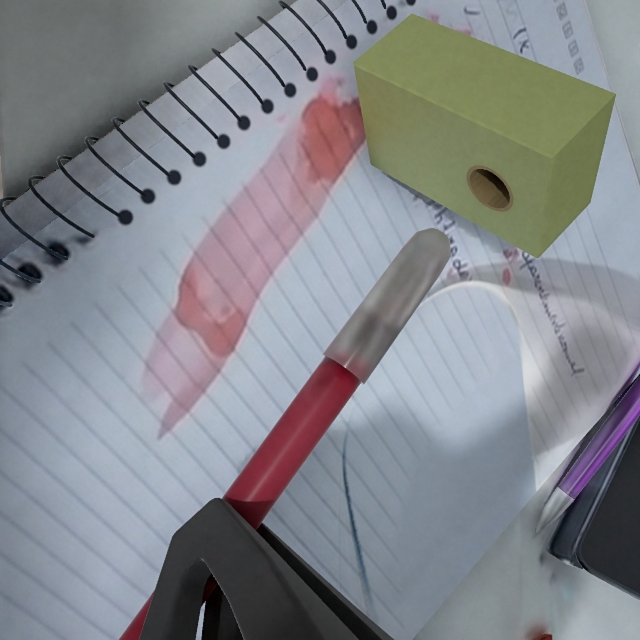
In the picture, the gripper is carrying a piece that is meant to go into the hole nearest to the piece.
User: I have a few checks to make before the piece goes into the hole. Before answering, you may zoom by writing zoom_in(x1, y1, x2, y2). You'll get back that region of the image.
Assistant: zoom_in(310, 100, 590, 380)
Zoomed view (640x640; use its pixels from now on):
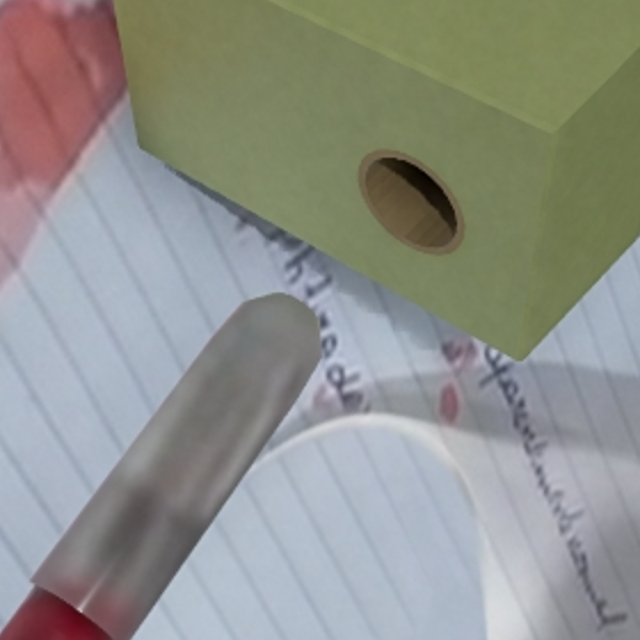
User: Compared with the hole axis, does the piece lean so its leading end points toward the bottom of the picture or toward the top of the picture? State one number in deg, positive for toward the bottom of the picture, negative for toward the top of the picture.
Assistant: -9
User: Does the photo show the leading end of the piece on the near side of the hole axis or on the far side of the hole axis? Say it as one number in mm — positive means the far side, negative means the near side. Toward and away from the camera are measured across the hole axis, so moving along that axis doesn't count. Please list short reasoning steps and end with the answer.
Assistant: Leading end at [298, 306], hole at [410, 203]
Gap along the axis ≈ 18.6 mm
Pushed straight in, it lands at [409, 197]
Its miss has a component of 3.3 px to the near side
Scale that way ≈ 5.29 px/mm
Offset = 3.3 / 5.29 = 0.6 mm
Answer: -0.6
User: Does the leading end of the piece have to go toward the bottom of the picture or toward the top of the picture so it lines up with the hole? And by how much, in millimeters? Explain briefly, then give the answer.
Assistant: Leading end at [298, 306], hole at [410, 203]
Gap along the axis ≈ 18.6 mm
Pushed straight in, it lands at [409, 197]
Its miss has a component of 5.0 px toward the top of the picture
Scale that way ≈ 9.17 px/mm
Offset = 5.0 / 9.17 = 0.5 mm
Answer: Down, 0.5 mm
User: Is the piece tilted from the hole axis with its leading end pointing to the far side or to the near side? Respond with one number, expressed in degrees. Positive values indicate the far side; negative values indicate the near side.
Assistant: -7
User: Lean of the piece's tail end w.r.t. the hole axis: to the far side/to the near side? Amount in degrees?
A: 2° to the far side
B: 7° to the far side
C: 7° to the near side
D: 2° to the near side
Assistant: B
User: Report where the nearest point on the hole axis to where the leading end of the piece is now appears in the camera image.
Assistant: [300, 311]
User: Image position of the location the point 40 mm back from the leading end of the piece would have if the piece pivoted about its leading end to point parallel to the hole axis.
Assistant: [37, 563]
